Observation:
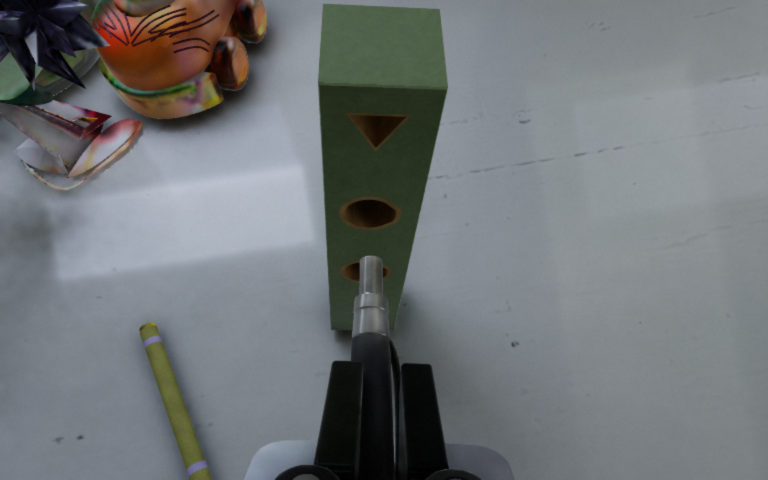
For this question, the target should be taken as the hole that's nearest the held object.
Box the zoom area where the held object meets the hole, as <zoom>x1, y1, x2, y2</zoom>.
<zoom>230, 20, 600, 390</zoom>
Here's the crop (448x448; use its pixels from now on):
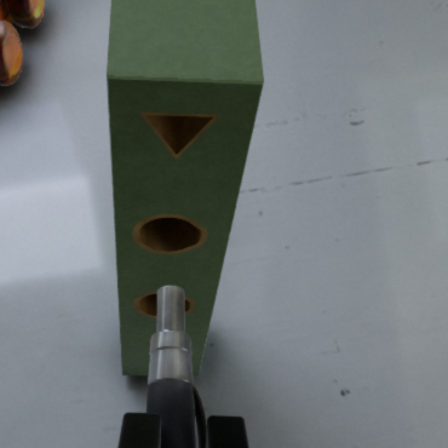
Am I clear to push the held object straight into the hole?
No. Swing the held object's tail end 3° toward the camera, pivoting on its leading end. Shift the held object 11 mm away from the camera. Then push it straight in.
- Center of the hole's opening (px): (170, 235)
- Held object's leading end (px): (170, 290)
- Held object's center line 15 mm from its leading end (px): (170, 354)
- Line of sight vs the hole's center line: 57°
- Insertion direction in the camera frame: [-0.02, -0.86, 0.51]
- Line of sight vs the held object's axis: 65°
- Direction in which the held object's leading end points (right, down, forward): [-0.01, -0.89, 0.46]
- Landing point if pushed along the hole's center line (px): (170, 210)
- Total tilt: 3°
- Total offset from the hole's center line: 11 mm
